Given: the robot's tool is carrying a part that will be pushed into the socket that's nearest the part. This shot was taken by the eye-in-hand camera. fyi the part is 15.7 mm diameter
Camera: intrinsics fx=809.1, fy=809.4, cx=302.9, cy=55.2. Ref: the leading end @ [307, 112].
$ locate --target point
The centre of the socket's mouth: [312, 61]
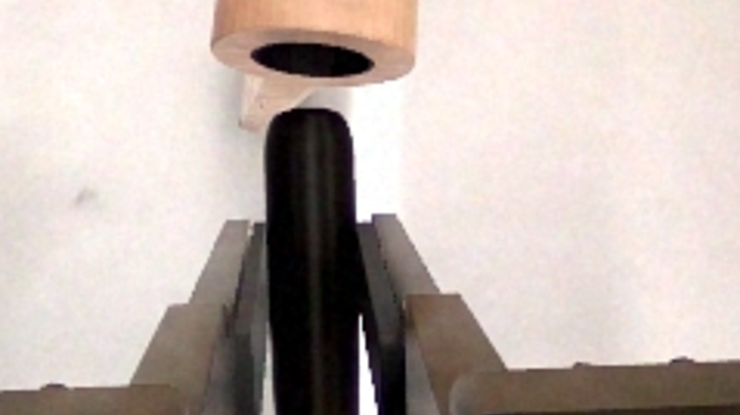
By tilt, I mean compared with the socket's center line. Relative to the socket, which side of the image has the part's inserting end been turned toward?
Left
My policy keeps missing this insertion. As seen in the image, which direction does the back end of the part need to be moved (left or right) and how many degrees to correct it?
Left, 6 degrees
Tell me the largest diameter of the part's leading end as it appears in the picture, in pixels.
76
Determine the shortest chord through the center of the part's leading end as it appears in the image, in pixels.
15
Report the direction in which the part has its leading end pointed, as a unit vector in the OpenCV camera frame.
[-0.03, -0.96, 0.27]
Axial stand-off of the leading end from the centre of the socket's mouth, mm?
9 mm
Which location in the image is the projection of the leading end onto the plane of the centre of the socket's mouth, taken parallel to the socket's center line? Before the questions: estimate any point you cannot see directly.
[311, 60]
